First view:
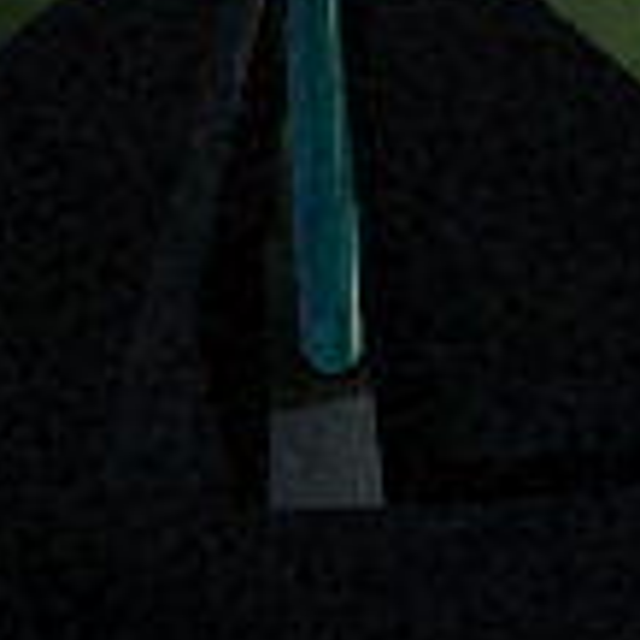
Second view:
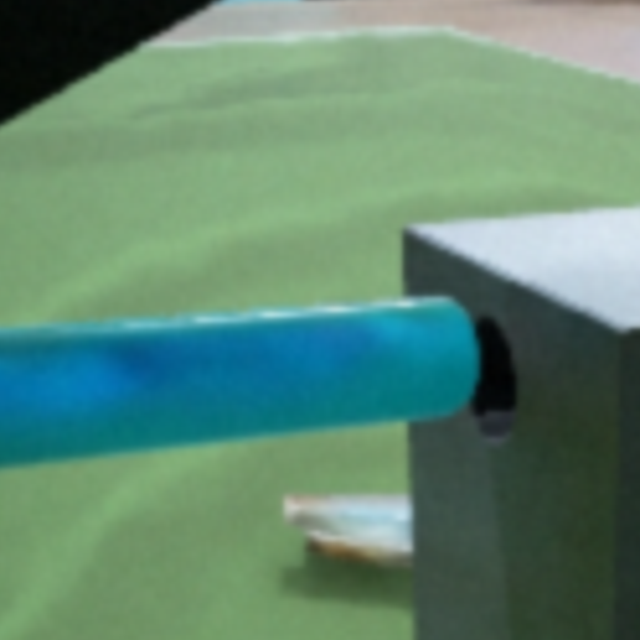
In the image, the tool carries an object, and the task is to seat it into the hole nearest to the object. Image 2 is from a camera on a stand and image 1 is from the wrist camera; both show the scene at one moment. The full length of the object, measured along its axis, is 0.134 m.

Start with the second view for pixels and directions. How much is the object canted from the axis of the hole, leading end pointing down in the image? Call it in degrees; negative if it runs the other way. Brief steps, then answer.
Leading end at [459, 355]
20 mm back along its center line: [152, 385]
If it were straight, that would be at [153, 395]
The difference has a component of 10.4 px up in the image
At about 17.36 px/mm, that's 10.4 / 17.36 = 0.6 mm
Its tail end leans asin(0.6 / 20) = 2° that way, so its leading end points down in the image
Final answer: 2
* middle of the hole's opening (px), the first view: [334, 359]
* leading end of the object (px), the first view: [331, 355]
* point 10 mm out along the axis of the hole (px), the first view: [330, 292]
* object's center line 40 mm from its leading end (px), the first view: [318, 49]
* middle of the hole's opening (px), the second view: [490, 380]
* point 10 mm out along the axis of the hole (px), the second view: [352, 400]
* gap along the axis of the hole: 2.7 mm
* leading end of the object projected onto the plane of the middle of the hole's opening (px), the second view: [497, 350]
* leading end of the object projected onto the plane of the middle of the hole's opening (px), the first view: [332, 373]
